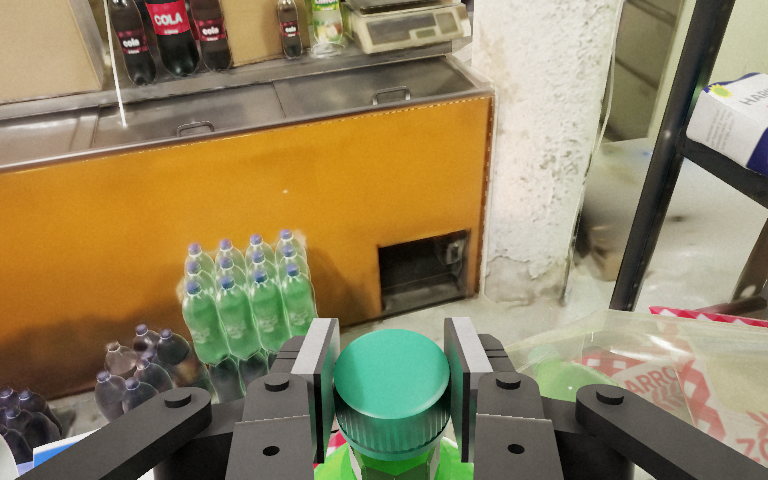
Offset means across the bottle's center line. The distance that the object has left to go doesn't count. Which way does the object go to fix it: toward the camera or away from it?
Toward the camera, 1.5 mm.
